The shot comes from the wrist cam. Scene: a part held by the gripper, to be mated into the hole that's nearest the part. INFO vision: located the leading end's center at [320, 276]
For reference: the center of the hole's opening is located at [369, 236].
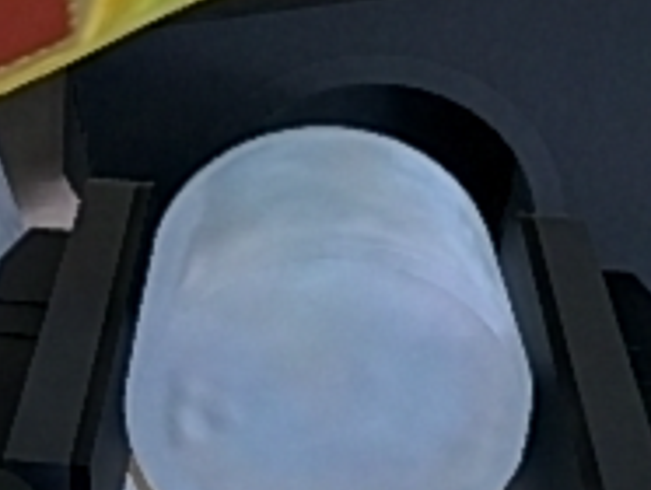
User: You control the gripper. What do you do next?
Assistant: Move the part 6.0 mm right and 0.7 mm away from the camera. Then slide it straight in.
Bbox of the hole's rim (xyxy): [205, 83, 536, 372]
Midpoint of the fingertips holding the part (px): [327, 299]
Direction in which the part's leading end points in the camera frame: [0.01, -0.40, 0.92]
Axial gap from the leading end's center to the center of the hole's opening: 8.8 mm
